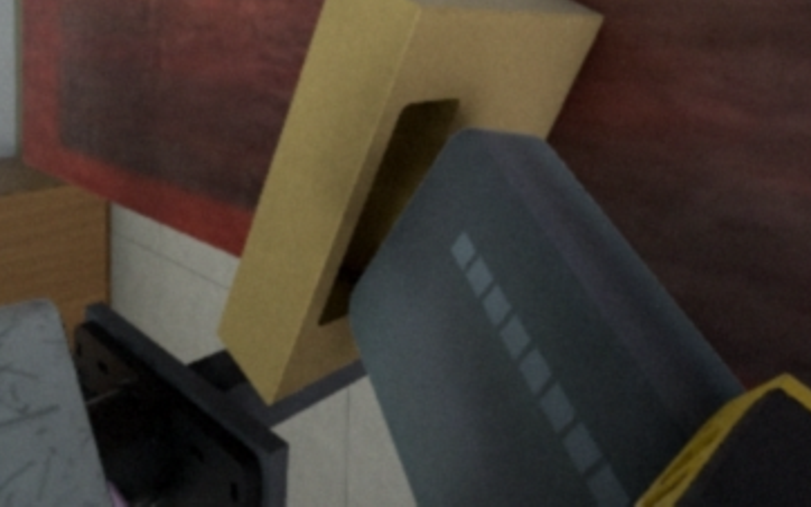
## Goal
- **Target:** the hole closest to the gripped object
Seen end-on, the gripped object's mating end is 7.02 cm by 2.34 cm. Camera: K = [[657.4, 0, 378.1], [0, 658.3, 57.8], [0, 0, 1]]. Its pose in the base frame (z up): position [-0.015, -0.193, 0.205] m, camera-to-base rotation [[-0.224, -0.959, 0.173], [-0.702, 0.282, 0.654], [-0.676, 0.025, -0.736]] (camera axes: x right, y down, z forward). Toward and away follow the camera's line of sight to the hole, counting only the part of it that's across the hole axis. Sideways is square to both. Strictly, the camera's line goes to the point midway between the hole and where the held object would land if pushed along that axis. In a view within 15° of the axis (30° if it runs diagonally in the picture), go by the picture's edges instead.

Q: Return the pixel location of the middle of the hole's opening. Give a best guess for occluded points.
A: x=387, y=215

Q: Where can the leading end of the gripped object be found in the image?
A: x=430, y=218

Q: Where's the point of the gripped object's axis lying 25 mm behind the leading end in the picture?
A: x=476, y=301

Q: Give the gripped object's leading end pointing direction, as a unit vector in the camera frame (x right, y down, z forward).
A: [-0.36, -0.59, 0.72]

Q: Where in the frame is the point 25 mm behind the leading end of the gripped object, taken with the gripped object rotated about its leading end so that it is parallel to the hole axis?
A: x=505, y=282

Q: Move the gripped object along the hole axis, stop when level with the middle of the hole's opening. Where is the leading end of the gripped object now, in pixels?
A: x=402, y=193

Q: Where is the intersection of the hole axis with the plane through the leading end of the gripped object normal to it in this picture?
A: x=415, y=240

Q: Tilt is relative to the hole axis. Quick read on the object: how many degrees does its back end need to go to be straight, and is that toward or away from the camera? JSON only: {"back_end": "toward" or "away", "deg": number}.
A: {"back_end": "away", "deg": 9}

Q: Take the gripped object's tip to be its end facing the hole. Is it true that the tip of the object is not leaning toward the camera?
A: Yes

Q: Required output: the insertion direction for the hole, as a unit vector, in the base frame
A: [0.69, 0.72, 0.00]

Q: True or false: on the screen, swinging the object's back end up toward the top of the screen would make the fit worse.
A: False

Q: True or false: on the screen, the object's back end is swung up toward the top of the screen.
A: False

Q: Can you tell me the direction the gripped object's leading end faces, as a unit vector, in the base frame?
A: [0.77, 0.56, -0.30]

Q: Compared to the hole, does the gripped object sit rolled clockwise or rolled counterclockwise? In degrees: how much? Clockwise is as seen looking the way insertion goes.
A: 1° clockwise

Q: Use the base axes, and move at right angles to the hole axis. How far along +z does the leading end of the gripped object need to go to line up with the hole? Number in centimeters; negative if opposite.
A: 0.25

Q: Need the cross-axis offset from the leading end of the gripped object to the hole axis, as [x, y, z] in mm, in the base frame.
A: [-4.6, 4.5, 2.5]

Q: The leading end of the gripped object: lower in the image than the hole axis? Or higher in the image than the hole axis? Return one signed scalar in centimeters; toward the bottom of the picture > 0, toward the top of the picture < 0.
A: -0.68
